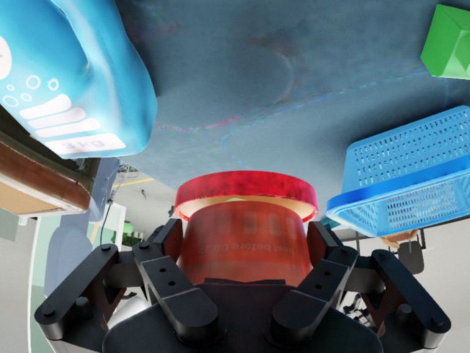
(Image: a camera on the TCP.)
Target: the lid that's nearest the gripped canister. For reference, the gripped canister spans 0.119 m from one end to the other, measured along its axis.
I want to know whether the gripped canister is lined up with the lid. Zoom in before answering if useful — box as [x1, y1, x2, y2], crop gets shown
[110, 60, 400, 350]
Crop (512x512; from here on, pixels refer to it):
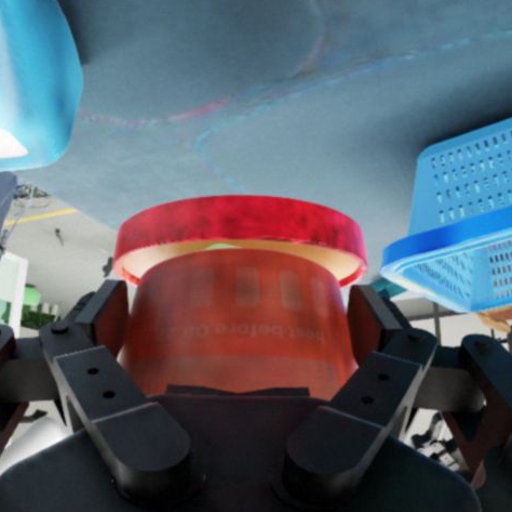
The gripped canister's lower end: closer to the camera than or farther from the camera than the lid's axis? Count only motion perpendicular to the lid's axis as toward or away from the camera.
Closer
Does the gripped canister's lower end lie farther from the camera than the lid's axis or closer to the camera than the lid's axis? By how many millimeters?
Closer, 15.6 mm
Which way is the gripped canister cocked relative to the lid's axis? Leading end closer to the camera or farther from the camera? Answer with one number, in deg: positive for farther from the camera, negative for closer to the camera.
11
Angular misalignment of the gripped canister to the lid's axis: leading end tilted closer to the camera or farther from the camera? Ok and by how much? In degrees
Farther, 11°
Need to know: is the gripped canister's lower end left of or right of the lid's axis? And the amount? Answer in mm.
Left, 0.6 mm
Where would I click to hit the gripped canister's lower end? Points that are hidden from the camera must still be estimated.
(238, 295)
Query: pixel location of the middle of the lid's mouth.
(240, 279)
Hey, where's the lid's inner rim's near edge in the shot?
(240, 239)
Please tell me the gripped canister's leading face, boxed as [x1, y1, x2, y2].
[137, 245, 339, 327]
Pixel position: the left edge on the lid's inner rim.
(122, 276)
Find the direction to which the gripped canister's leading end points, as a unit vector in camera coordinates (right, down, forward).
[0.03, -0.82, 0.57]
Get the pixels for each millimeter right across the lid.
2.2
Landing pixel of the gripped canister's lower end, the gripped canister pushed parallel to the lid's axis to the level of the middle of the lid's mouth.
(238, 270)
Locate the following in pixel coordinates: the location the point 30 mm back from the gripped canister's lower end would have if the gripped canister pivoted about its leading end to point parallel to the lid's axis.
(237, 367)
